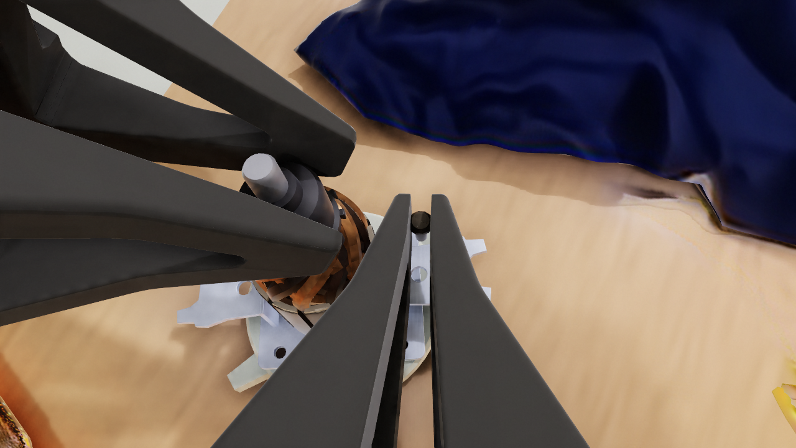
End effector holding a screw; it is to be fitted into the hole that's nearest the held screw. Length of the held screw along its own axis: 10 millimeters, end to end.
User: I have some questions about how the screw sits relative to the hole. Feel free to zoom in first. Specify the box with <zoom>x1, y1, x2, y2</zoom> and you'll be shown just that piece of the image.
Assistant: <zoom>380, 180, 480, 280</zoom>
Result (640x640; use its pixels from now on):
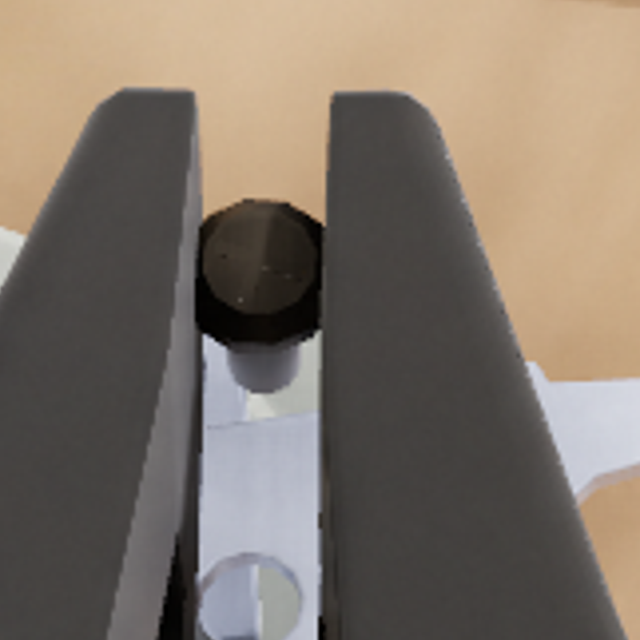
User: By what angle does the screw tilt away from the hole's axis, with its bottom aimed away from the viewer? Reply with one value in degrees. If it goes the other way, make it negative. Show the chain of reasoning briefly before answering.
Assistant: If it were straight, the screw would be seen about 25° from end-on
It's seen about 21° from end-on
Its upper end leans 25 - 21 = 4° toward the viewer, so its bottom points away from the viewer
Answer: 4
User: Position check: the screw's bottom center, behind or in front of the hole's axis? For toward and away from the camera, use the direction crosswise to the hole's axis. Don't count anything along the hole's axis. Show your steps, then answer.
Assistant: Bottom at x=264, y=364, hole at x=247, y=602
Gap along the axis ≈ 12.8 mm
Pushed straight in, it lands at x=288, y=495
Its miss has a component of 96.3 px away from the viewer
Scale that way ≈ 23.29 px/mm
Offset = 96.3 / 23.29 = 4.1 mm
Answer: Behind
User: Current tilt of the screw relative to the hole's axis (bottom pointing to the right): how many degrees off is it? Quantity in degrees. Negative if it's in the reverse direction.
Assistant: -3
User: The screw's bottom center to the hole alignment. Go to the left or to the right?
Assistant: Left
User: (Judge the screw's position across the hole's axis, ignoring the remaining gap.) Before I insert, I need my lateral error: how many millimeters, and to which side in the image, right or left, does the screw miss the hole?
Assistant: 2.4 mm, right
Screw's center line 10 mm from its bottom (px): x=259, y=259
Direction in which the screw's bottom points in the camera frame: [0.06, 0.38, 0.92]
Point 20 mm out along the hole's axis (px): x=202, y=398
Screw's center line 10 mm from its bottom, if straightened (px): x=242, y=244
